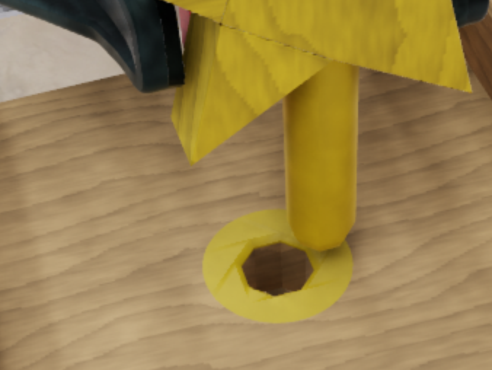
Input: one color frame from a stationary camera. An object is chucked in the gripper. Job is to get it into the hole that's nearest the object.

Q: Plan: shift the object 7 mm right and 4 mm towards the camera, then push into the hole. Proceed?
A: Not yet. That move goes the wrong way. Move the object 7 mm left and 4 mm towards the camera. Then push it straight in.
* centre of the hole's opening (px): (277, 263)
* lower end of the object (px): (321, 232)
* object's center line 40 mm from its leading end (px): (319, 41)
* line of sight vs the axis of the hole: 41°
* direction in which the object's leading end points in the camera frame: [0.10, 0.69, 0.72]
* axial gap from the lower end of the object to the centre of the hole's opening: 3 mm
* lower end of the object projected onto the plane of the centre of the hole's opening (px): (321, 246)
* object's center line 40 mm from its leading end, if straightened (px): (319, 38)
